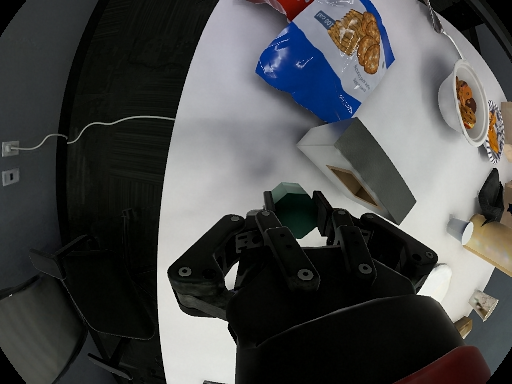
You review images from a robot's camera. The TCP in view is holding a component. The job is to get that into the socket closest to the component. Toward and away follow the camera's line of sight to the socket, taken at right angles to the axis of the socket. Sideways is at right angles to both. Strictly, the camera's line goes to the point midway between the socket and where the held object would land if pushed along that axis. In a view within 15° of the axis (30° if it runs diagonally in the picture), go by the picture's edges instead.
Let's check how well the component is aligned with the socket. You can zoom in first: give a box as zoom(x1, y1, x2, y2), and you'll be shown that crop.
zoom(220, 60, 430, 270)
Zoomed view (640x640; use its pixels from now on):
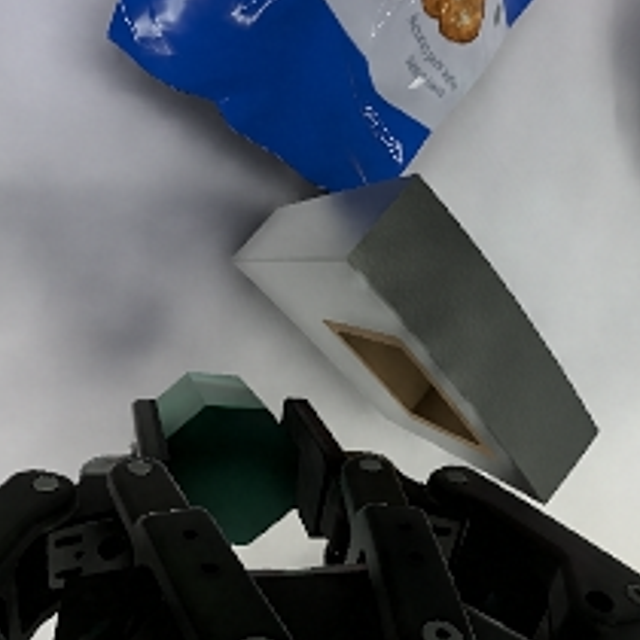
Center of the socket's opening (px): (406, 384)
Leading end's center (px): (268, 410)
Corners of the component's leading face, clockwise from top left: (234, 371), (265, 404), (308, 458), (270, 415)
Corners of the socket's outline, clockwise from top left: (334, 329), (401, 347), (482, 447), (410, 412)
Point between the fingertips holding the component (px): (218, 429)
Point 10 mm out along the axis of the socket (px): (386, 409)
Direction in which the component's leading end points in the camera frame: [0.75, -0.64, -0.17]
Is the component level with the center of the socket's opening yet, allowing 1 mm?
No
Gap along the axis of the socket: 36.0 mm
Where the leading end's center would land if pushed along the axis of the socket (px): (353, 314)
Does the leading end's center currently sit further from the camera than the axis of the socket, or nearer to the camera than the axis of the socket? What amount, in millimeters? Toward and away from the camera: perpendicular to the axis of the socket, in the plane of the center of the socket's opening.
Unclear from this view: probably between 24.0 mm nearer and 6.0 mm nearer. A closer look or another angle would help.
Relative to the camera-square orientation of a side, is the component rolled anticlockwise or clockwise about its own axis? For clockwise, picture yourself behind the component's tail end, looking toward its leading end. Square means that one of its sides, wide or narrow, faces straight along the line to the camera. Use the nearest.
Clockwise
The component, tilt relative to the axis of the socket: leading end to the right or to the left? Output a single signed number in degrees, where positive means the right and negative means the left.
8
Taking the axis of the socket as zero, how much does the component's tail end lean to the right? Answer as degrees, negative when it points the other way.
-8
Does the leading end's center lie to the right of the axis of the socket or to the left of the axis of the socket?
Left
